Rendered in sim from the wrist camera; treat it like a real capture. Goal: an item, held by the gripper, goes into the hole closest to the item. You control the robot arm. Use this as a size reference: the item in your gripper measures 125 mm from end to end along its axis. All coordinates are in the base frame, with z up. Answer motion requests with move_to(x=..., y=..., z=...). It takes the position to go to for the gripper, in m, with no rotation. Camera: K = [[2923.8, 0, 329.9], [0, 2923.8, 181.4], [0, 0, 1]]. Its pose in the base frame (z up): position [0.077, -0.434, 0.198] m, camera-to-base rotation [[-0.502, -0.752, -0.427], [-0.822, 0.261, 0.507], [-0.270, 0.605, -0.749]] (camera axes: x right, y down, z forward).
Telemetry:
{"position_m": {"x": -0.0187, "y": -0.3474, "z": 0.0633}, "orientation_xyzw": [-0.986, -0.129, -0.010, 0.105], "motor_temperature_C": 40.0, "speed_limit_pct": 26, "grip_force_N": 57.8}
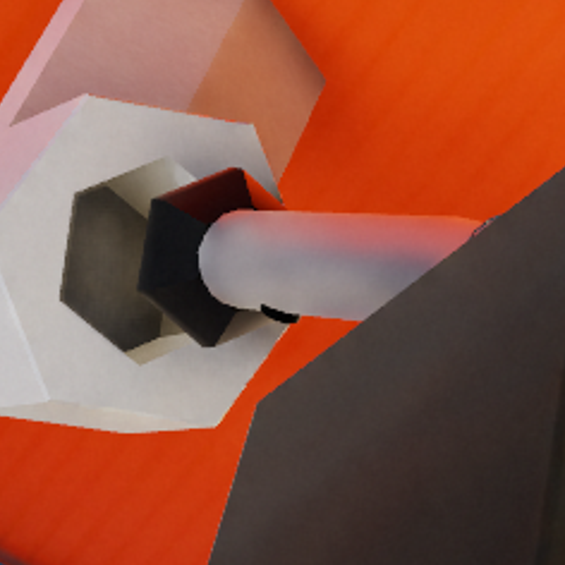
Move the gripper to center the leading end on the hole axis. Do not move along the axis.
move_to(x=-0.0159, y=-0.3448, z=0.0657)
